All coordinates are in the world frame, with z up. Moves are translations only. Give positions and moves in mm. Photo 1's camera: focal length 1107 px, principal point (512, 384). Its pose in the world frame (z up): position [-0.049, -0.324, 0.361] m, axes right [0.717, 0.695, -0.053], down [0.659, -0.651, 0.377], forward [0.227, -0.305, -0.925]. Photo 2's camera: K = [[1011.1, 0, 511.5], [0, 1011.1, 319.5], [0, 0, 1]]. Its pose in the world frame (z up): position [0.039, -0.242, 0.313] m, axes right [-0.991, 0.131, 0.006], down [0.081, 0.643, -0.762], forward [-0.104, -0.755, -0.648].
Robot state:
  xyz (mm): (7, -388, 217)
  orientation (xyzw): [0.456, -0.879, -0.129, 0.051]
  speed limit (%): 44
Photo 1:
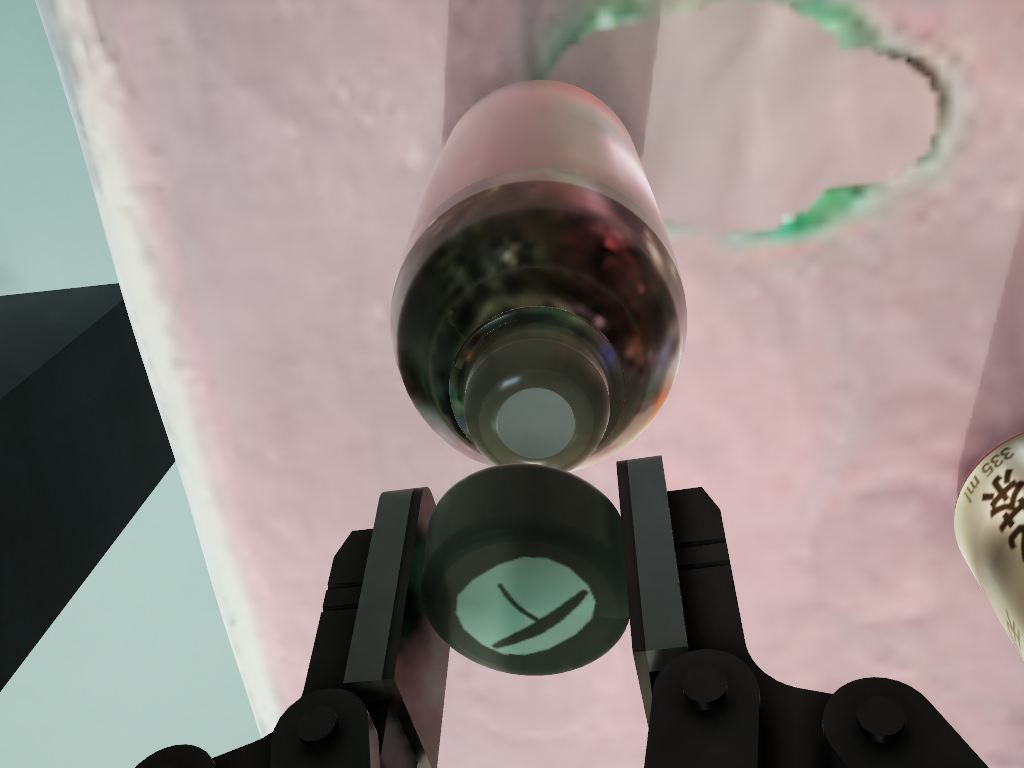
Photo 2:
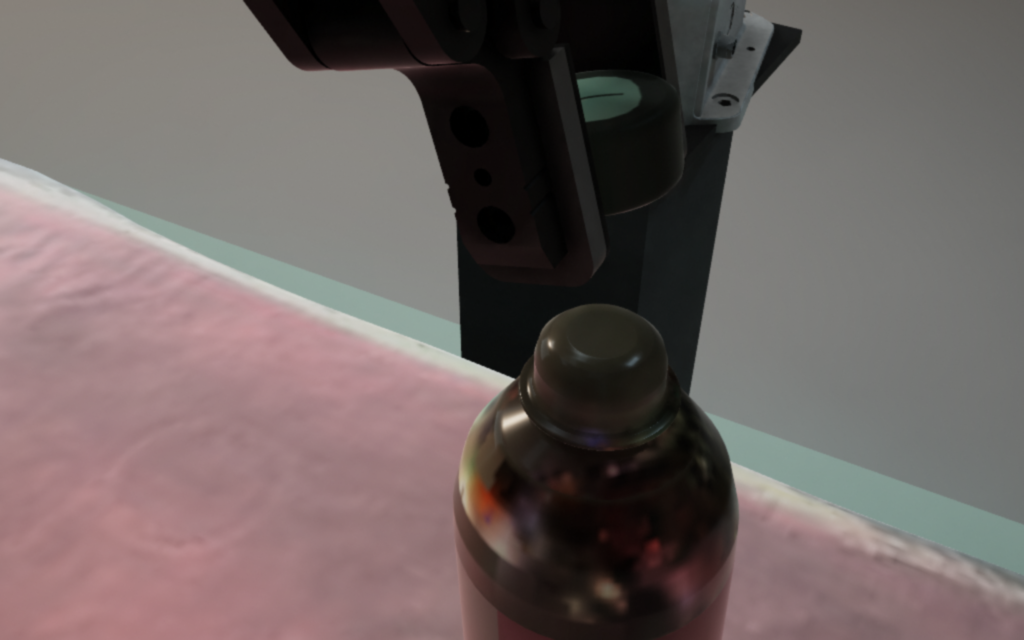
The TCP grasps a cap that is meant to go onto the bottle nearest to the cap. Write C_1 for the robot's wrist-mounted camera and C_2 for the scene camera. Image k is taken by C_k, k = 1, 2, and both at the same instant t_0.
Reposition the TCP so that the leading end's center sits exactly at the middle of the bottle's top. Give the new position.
(4, -385, 184)
